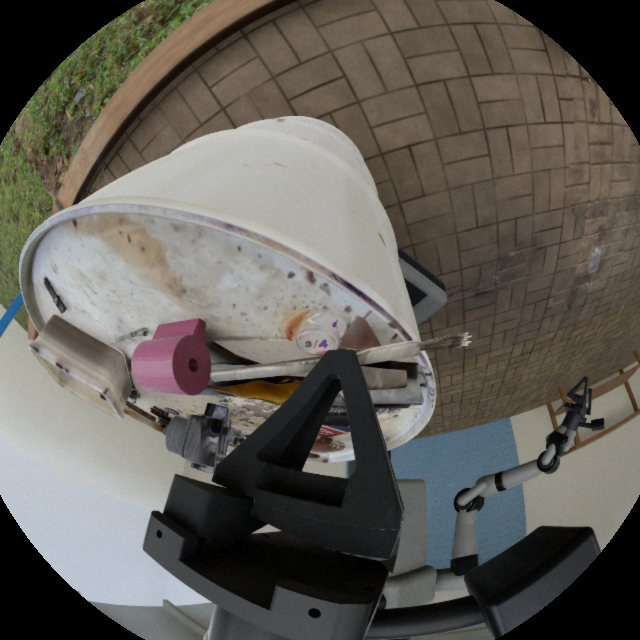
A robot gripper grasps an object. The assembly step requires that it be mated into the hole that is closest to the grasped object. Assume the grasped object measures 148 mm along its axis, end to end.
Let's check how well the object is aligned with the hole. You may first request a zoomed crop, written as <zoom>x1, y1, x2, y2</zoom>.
<zoom>160, 310, 260, 410</zoom>
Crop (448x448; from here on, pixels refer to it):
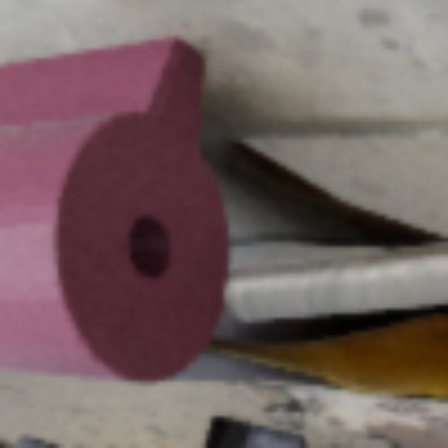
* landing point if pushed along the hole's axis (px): (137, 294)
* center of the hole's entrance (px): (150, 247)
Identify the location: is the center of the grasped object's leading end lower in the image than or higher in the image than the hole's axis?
lower
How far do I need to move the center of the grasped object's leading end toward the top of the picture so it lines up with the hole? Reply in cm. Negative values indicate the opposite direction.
0.70
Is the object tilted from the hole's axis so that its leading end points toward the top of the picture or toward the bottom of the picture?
down
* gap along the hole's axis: 1.95 cm
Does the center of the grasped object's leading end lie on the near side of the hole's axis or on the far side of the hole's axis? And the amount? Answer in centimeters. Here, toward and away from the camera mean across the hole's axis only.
0.33 cm to the near side
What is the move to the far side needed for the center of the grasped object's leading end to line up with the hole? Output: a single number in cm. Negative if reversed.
0.33
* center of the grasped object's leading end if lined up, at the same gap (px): (248, 244)
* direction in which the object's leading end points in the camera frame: [-0.96, 0.17, 0.24]
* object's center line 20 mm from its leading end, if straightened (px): (354, 292)
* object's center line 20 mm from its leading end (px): (352, 284)
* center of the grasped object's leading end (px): (236, 294)
